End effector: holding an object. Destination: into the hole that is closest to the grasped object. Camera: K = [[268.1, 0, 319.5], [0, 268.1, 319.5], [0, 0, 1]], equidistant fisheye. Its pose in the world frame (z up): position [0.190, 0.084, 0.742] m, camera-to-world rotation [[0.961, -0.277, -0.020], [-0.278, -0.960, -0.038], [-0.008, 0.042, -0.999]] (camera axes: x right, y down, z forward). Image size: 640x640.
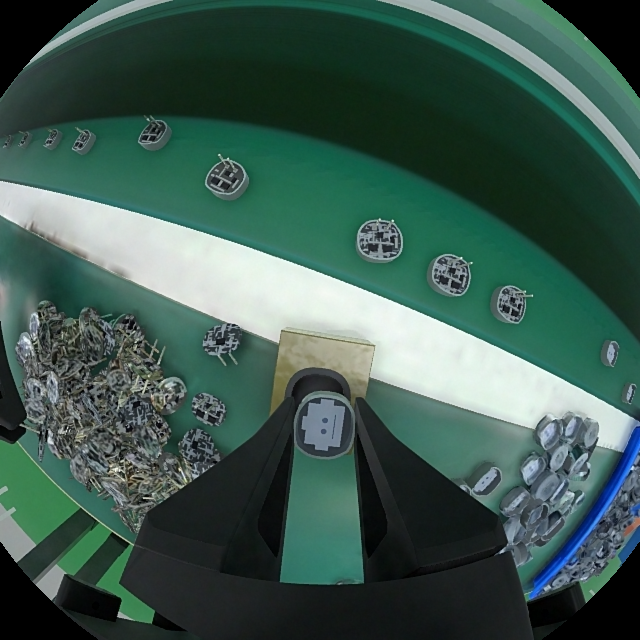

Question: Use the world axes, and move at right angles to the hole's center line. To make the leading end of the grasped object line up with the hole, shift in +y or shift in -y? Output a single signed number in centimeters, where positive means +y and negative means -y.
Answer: 0.10
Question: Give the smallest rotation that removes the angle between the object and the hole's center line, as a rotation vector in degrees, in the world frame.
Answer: [8, -1, 0]
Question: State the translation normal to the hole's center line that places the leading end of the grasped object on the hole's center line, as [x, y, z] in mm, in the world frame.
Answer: [-3.6, 1.0, 0.0]
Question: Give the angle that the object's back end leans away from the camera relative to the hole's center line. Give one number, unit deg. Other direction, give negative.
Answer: -8
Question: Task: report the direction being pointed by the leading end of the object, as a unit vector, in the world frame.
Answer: [-0.03, -0.14, -0.99]
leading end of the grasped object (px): [324, 421]
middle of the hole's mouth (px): [317, 403]
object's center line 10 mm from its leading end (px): [324, 428]
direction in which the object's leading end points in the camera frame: [0.02, 0.10, 0.99]
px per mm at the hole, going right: 1.9
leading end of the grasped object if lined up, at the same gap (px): [316, 421]
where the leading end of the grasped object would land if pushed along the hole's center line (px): [324, 403]
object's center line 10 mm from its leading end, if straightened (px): [324, 431]
